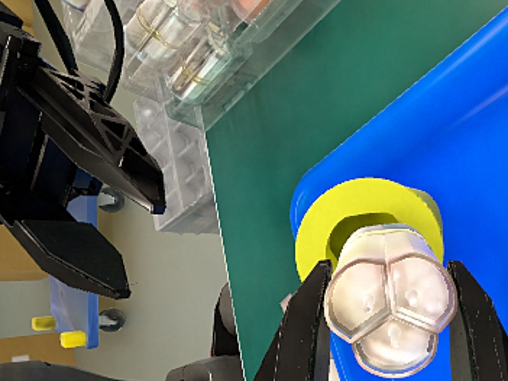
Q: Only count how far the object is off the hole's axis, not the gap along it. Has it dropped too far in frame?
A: Yes
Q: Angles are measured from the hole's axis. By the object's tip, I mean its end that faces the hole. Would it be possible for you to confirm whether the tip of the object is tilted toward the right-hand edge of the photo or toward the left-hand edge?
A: It is tilted toward the right-hand edge.
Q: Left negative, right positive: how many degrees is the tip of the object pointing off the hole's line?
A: 4°
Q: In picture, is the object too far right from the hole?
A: Yes
